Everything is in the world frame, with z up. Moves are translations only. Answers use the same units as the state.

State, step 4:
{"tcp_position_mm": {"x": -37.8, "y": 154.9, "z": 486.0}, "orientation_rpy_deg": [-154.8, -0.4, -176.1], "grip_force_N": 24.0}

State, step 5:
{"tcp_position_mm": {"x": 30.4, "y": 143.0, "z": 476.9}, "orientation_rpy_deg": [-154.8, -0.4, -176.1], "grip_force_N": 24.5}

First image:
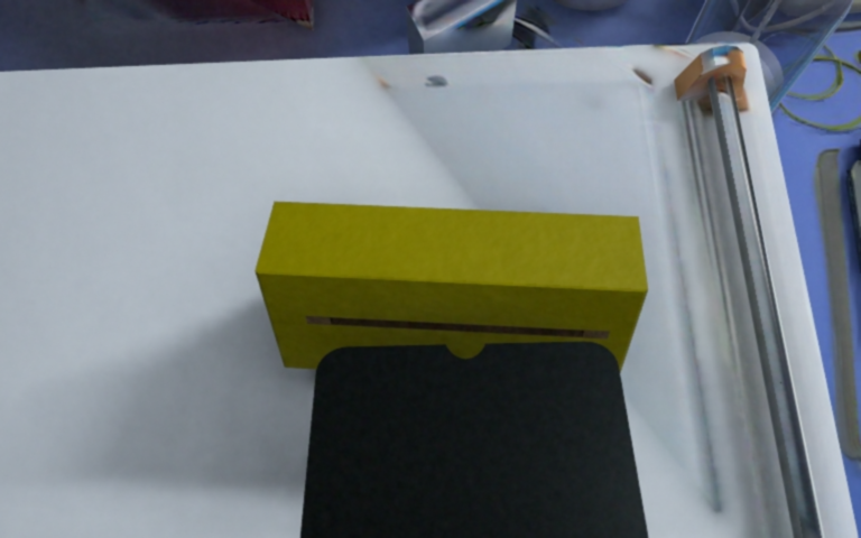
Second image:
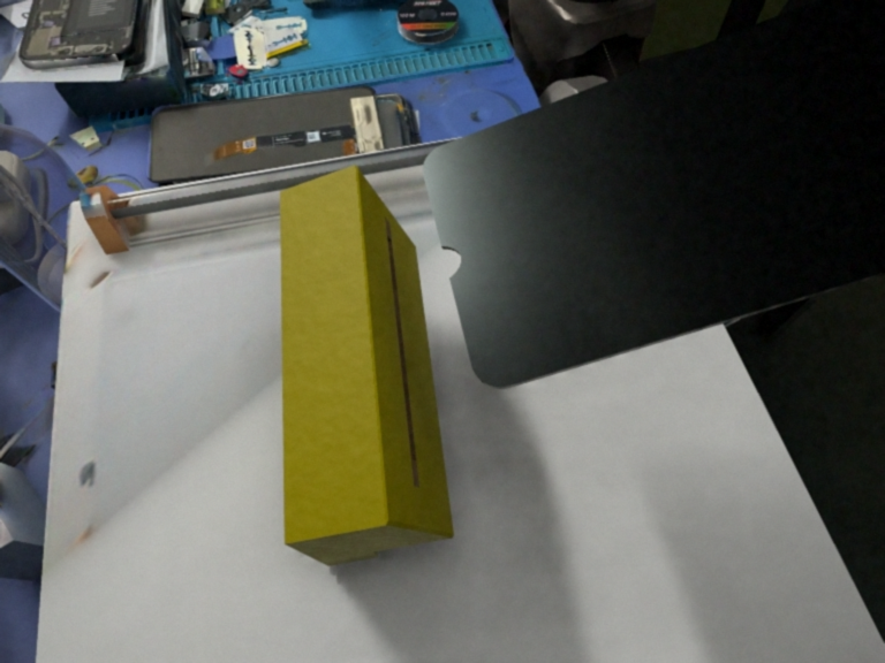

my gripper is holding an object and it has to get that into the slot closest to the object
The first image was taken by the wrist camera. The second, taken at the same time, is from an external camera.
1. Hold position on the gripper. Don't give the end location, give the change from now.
{"x": 0.0, "y": 0.0, "z": 0.0}

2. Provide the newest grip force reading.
24.5 N
